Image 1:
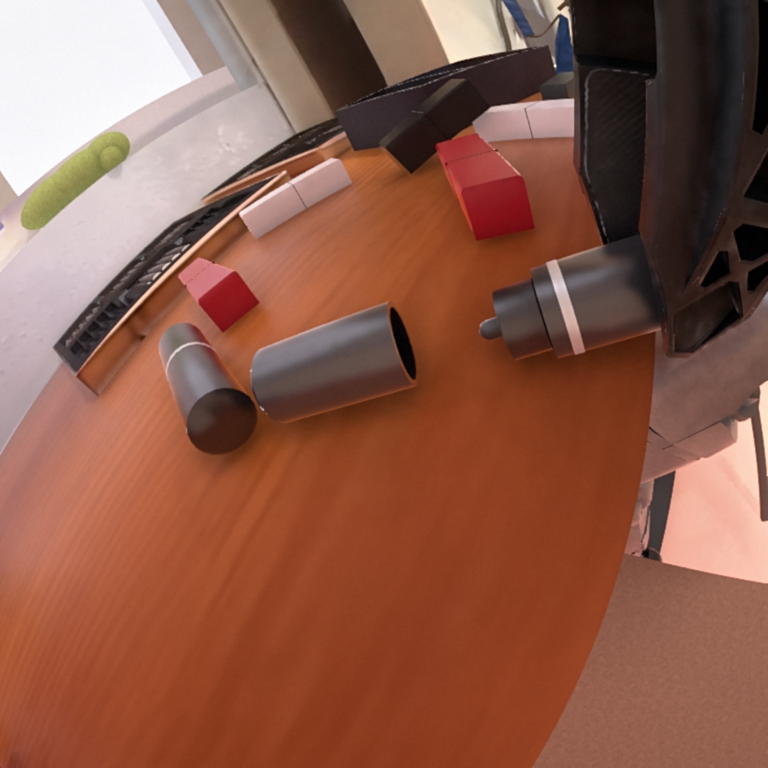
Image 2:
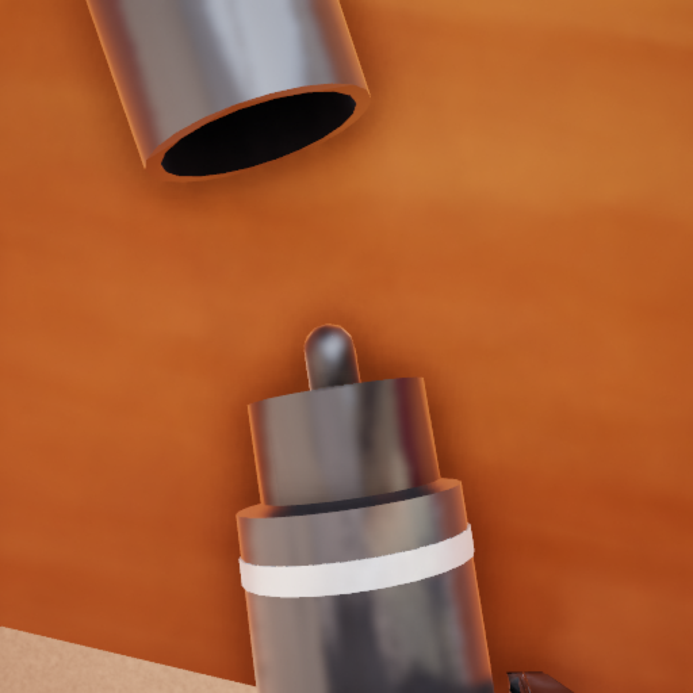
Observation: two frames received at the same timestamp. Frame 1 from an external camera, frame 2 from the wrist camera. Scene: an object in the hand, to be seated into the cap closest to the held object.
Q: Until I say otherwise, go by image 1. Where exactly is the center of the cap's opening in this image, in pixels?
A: (403, 343)

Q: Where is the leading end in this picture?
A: (479, 333)

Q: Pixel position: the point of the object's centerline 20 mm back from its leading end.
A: (560, 308)

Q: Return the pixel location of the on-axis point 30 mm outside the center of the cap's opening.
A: (526, 305)

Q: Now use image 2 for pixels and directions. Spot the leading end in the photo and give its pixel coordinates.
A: (325, 324)

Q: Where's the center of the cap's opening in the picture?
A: (260, 137)

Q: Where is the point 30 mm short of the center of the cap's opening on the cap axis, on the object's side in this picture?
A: (367, 451)

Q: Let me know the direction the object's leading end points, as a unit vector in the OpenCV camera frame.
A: [-0.14, -0.98, 0.12]

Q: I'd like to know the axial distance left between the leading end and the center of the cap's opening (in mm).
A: 17.8 mm

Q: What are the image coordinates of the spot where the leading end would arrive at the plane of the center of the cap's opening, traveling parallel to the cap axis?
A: (265, 148)

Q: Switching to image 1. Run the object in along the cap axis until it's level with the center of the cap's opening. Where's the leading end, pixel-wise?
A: (409, 354)

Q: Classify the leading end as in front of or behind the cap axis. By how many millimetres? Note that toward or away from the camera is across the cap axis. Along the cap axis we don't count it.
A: behind, 2.3 mm

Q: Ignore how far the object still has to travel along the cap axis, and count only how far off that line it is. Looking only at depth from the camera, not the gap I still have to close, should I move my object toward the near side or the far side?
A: Toward the near side.

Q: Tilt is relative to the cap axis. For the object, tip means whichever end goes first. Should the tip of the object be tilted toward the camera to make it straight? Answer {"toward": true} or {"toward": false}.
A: {"toward": true}

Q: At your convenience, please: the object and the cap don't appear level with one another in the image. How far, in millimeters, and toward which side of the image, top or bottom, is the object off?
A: Toward the bottom, 3.0 mm

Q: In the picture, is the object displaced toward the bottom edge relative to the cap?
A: Yes

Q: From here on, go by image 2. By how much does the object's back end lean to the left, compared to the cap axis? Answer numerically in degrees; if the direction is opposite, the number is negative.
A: 11
